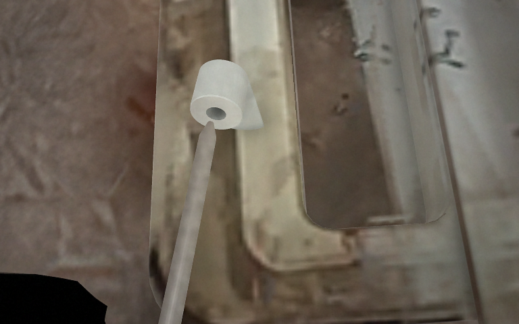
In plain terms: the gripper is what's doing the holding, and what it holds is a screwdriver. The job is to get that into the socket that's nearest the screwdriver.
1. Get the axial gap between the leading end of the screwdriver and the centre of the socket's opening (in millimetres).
10.1 mm
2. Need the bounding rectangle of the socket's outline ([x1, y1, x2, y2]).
[206, 107, 226, 120]
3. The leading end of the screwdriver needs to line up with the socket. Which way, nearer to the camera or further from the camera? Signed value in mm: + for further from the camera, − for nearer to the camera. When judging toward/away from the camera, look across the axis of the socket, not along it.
8.8
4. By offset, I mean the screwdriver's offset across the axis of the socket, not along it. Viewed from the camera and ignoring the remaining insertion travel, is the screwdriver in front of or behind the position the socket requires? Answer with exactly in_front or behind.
in_front
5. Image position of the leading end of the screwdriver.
(210, 121)
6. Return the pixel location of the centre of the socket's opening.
(216, 113)
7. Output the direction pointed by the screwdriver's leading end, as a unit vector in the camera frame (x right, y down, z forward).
[0.10, -0.85, 0.52]
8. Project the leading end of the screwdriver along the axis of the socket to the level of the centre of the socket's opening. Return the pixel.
(216, 97)
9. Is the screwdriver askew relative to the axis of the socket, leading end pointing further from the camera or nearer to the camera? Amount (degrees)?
0°
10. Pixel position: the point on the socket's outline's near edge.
(217, 107)
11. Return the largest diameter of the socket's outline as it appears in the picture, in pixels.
20 px
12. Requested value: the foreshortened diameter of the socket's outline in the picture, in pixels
12 px
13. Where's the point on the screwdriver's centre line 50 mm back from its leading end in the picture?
(178, 276)
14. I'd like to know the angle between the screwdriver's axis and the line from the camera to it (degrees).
54°
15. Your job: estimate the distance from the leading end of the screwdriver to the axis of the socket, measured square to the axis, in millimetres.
8.8 mm
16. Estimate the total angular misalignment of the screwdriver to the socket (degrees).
0°
